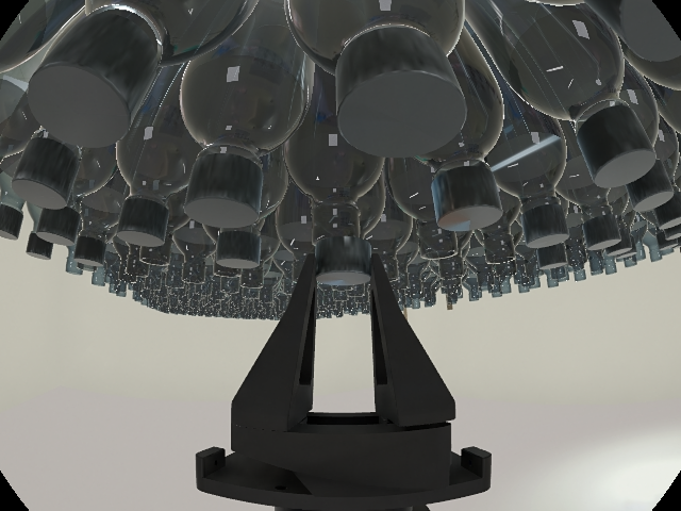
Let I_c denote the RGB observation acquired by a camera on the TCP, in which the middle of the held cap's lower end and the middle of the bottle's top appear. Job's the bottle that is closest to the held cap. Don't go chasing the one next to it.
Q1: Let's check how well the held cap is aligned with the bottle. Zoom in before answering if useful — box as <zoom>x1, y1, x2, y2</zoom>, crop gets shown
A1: <zoom>290, 190, 400, 300</zoom>
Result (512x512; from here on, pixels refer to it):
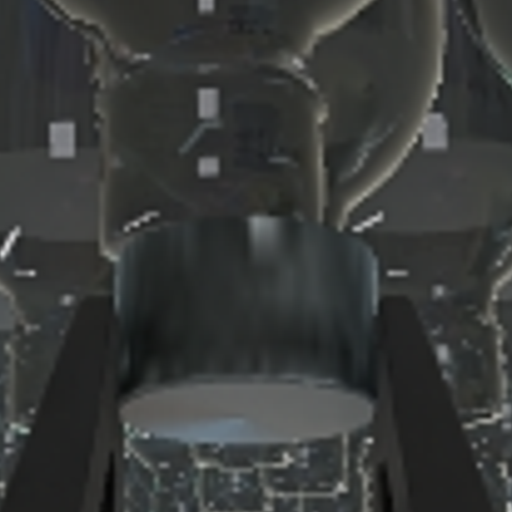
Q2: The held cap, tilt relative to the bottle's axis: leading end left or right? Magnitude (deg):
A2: right, 1°
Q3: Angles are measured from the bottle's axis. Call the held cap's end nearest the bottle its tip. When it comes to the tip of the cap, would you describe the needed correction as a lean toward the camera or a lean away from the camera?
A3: Toward
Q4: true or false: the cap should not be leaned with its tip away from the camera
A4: true
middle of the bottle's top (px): [212, 250]
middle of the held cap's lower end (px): [246, 265]
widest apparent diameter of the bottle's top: 222 px
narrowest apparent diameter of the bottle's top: 65 px
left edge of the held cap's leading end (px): [117, 266]
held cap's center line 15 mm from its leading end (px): [247, 398]
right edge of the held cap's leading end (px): [374, 265]
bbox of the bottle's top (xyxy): [101, 215, 323, 280]
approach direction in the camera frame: [-0.02, -0.97, 0.25]
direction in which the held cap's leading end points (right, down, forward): [0.00, -0.94, 0.33]
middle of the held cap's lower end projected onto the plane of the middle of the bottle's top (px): [245, 245]
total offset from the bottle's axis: 4 mm
